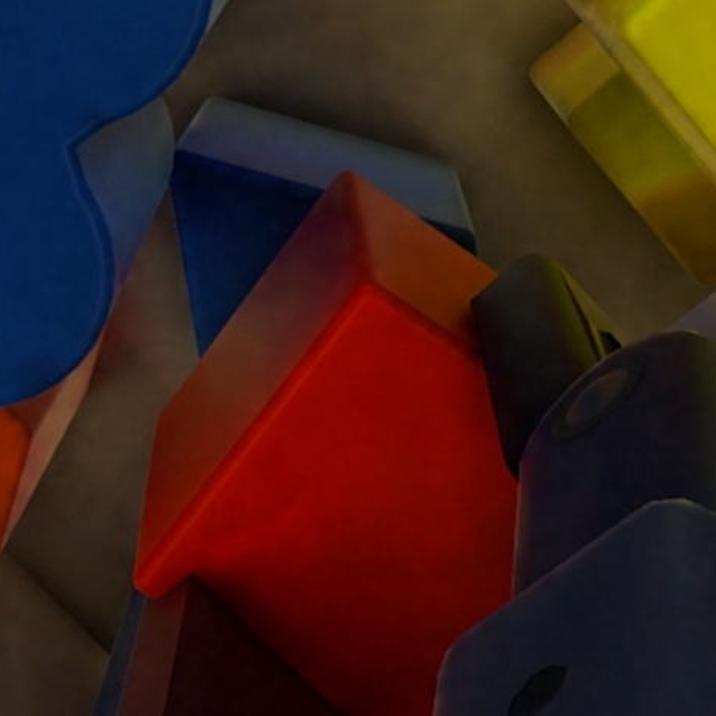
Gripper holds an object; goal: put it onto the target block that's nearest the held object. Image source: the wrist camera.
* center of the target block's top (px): (348, 348)
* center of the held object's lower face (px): (384, 389)
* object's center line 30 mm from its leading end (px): (387, 524)
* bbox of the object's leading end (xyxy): [153, 159, 619, 597]
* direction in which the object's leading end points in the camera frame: [0.02, -0.34, 0.94]
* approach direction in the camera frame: [0.02, -0.32, 0.95]
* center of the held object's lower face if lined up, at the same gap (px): (346, 389)
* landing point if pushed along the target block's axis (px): (382, 347)

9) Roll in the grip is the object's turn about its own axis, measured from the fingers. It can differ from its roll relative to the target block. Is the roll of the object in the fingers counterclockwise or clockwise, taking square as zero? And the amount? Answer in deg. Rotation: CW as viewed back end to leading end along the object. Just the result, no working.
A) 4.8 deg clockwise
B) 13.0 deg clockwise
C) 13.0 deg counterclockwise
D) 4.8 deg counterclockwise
C

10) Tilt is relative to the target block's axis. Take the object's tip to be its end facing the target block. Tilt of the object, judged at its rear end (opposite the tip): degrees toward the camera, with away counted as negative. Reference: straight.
-1.6°

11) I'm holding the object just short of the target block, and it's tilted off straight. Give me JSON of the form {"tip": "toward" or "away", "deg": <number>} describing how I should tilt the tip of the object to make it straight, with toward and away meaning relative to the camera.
{"tip": "away", "deg": 1.6}
